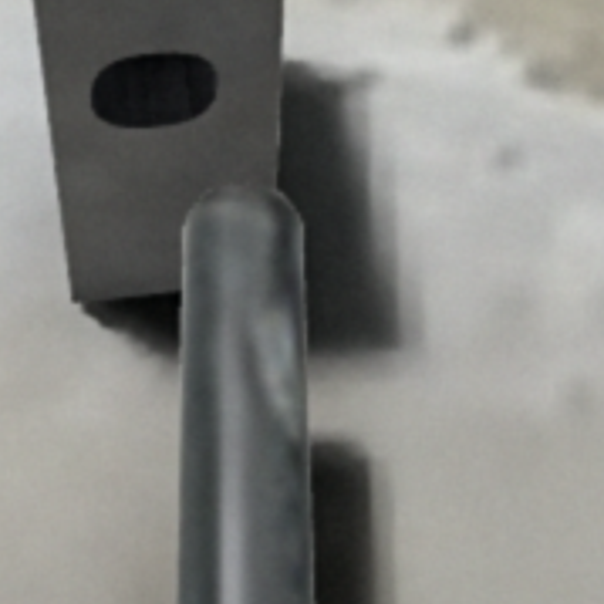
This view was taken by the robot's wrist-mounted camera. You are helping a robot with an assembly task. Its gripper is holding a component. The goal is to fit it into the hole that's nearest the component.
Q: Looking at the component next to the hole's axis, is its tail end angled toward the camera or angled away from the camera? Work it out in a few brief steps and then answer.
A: If it were straight, the component would be seen about 60° from end-on
It's seen about 65° from end-on
Its tail end leans 65 - 60 = 5° away from the camera, so its leading end points toward the camera
Final answer: away
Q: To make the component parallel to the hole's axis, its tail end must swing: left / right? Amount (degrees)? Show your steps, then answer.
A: Leading end at (242, 200)
20 mm back along its center line: (243, 484)
If it were straight, that would be at (286, 471)
The difference has a component of 44.2 px left
At about 15.08 px/mm, that's 44.2 / 15.08 = 2.9 mm
Its tail end leans asin(2.9 / 20) = 8° that way, so its leading end points right
Final answer: right, 8 degrees
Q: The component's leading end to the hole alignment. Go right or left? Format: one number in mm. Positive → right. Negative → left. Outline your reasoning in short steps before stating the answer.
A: Leading end at (242, 200), hole at (154, 91)
Gap along the axis ≈ 9.5 mm
Pushed straight in, it lands at (225, 94)
Its miss has a component of 69.6 px right
Scale that way ≈ 12.63 px/mm
Offset = 69.6 / 12.63 = 5.5 mm
Final answer: -5.5
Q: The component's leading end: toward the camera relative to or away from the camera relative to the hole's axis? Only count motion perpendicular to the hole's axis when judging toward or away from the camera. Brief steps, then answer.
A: Leading end at (242, 200), hole at (154, 91)
Gap along the axis ≈ 9.5 mm
Pushed straight in, it lands at (225, 94)
Its miss has a component of 13.5 px away from the camera
Scale that way ≈ 7.27 px/mm
Offset = 13.5 / 7.27 = 1.9 mm
Final answer: away
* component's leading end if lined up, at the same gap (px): (167, 199)
